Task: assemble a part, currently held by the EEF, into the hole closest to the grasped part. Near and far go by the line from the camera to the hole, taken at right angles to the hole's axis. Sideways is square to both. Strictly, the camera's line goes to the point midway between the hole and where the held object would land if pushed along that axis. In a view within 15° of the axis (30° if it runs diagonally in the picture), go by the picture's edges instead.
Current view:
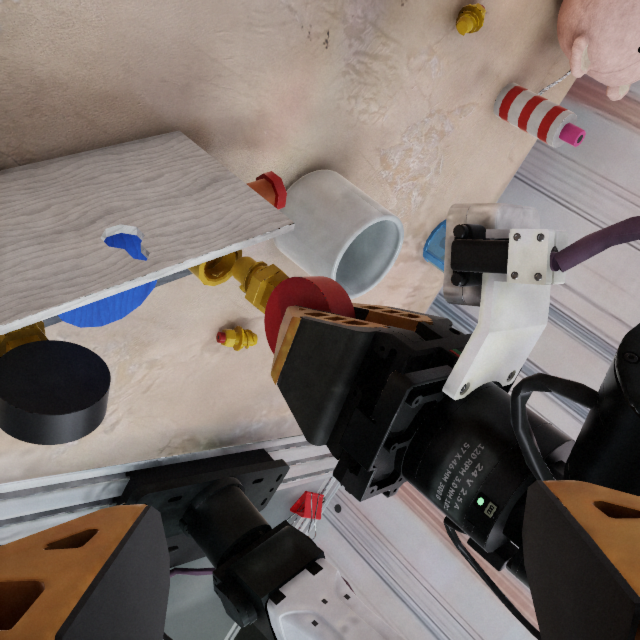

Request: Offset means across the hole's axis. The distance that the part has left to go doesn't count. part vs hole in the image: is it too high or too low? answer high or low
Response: high
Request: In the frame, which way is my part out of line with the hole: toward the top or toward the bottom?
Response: top
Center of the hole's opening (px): (221, 264)
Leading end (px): (241, 266)
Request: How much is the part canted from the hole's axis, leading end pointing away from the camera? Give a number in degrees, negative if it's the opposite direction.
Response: 3
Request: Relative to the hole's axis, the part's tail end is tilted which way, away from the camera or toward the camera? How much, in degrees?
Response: Toward, 3 deg
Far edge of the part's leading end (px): (247, 272)
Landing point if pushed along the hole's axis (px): (233, 259)
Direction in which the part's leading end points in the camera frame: [-0.65, -0.53, 0.54]
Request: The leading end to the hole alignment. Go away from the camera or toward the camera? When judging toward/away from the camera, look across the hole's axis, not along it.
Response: Toward
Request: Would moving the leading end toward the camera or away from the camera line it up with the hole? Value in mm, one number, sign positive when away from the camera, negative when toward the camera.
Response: -4.5
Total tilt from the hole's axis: 3 deg
